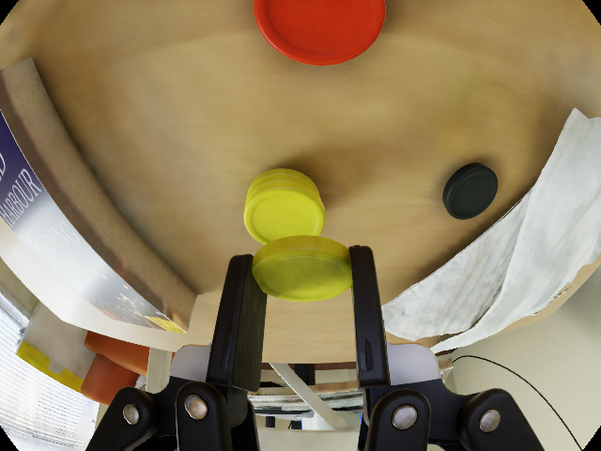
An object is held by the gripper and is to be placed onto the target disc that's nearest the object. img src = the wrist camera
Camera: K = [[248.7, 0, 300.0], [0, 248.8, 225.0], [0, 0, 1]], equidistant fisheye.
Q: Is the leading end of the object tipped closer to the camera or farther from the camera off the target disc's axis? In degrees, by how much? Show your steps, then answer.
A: Leading end at (304, 265)
10 mm back along its center line: (303, 294)
If it were straight, that would be at (304, 292)
The difference has a component of 2.1 px farther from the camera
At about 1.83 px/mm, that's 2.1 / 1.83 = 1.1 mm
Its back end leans asin(1.1 / 10) = 6° that way, so its leading end points closer to the camera
Answer: 6° closer

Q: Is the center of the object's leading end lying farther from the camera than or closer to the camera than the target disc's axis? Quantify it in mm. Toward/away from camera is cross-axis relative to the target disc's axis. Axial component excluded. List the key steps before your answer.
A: Leading end at (304, 265), target disc at (284, 222)
Gap along the axis ≈ 22.9 mm
Pushed straight on, it lands at (303, 217)
Its miss has a component of 6.2 px closer to the camera
Scale that way ≈ 1.99 px/mm
Offset = 6.2 / 1.99 = 3.1 mm
Answer: 3.1 mm closer

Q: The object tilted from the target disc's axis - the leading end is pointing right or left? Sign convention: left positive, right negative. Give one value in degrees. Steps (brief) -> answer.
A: Leading end at (304, 265)
10 mm back along its center line: (303, 294)
If it were straight, that would be at (304, 292)
The difference has a component of 0.1 px left
At about 3.49 px/mm, that's 0.1 / 3.49 = 0.0 mm
Its back end leans asin(0.0 / 10) = 0° that way
Answer: 0
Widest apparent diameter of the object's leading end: 103 px
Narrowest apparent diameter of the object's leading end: 55 px
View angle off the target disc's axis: 42°
